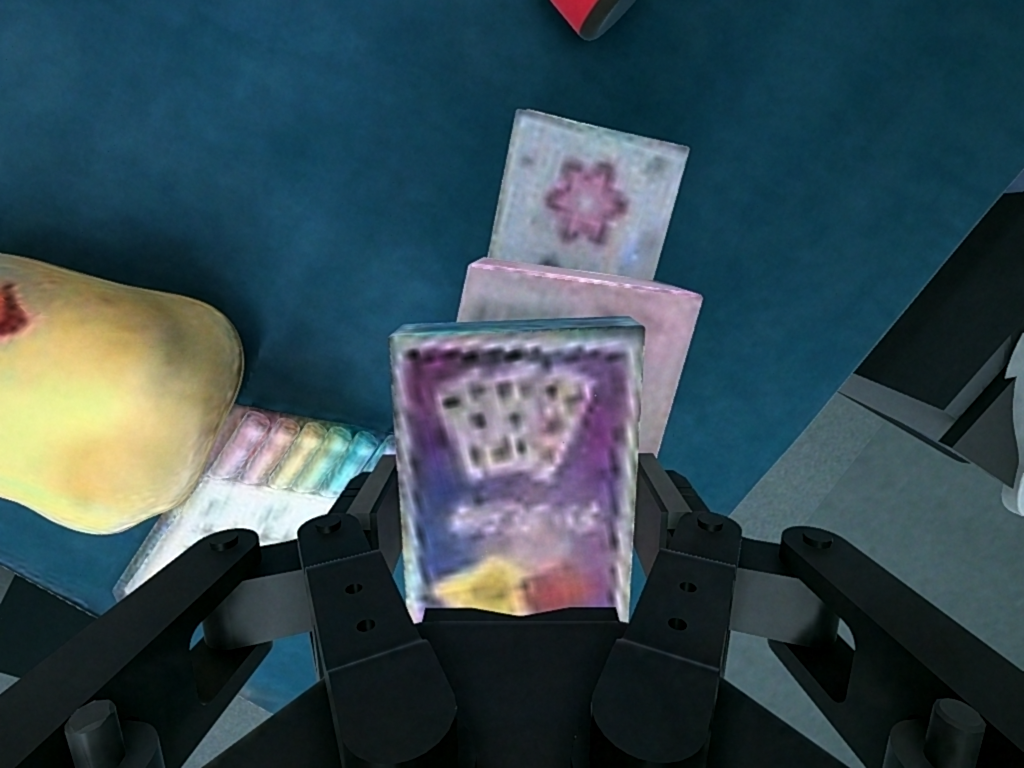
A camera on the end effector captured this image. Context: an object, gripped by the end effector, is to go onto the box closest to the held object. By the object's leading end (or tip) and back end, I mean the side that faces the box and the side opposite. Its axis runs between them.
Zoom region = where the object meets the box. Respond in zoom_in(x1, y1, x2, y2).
zoom_in(230, 188, 810, 768)
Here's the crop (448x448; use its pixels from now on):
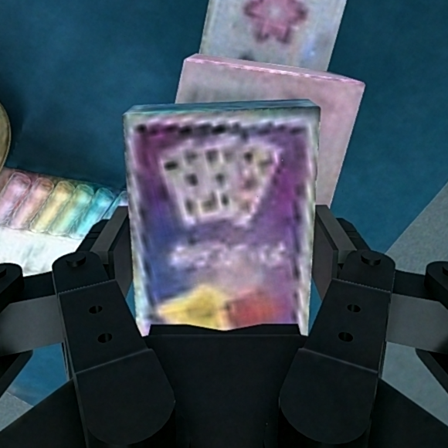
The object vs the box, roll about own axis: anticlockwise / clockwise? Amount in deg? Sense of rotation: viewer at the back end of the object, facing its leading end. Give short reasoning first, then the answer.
Across its leading end, its midline runs from (139, 224) to (303, 223)
Matched to the box, that would run from (140, 209) to (301, 238)
So it's rolled about 11° anticlockwise
So: Anticlockwise, 11°
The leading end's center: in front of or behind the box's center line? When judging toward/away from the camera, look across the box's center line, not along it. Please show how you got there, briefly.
Leading end at (221, 224), box at (241, 196)
Gap along the axis ≈ 2.9 mm
Pushed straight on, it lands at (221, 220)
Its miss has a component of 23.5 px away from the viewer
Scale that way ≈ 2.43 px/mm
Offset = 23.5 / 2.43 = 9.7 mm
So: Behind
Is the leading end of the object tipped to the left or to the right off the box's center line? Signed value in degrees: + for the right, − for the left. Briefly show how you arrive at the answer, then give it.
Leading end at (221, 224)
10 mm back along its center line: (221, 236)
If it were straight, that would be at (221, 236)
The difference has a component of 0.5 px to the right
At about 2.82 px/mm, that's 0.5 / 2.82 = 0.2 mm
Its back end leans asin(0.2 / 10) = 1° that way, so its leading end points to the left
So: -1
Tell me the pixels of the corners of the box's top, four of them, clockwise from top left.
(176, 45), (367, 84), (297, 323), (134, 294)
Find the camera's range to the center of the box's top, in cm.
15.9 cm
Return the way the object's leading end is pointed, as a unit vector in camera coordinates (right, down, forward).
[0.00, -0.25, 0.97]
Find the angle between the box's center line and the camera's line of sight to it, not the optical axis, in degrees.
22°
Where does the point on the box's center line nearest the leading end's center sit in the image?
(242, 199)
